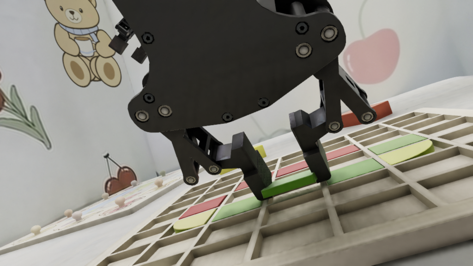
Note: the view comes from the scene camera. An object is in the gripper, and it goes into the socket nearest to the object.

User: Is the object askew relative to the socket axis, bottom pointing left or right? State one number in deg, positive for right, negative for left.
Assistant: 0

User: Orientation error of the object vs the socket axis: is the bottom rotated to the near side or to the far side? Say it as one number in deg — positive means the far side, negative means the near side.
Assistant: -6

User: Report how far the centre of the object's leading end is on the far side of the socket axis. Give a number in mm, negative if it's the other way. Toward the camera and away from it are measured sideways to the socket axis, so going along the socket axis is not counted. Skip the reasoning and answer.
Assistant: -3

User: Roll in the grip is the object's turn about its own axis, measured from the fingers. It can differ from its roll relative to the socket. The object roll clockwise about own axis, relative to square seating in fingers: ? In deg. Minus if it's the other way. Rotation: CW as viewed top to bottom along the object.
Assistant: 0

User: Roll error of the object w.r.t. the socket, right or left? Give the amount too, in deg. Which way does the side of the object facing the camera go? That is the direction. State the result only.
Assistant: left, 7°

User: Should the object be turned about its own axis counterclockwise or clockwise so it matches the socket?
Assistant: counterclockwise

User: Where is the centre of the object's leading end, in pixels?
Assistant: (293,185)

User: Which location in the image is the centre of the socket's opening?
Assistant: (294,189)

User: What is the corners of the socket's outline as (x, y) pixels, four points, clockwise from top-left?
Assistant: (271,190), (318,175), (321,187), (266,204)

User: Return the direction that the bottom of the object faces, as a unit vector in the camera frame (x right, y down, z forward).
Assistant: [0.34, 0.94, -0.07]

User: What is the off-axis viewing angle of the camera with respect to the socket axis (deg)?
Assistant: 77°

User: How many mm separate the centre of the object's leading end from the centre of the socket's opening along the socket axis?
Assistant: 3 mm
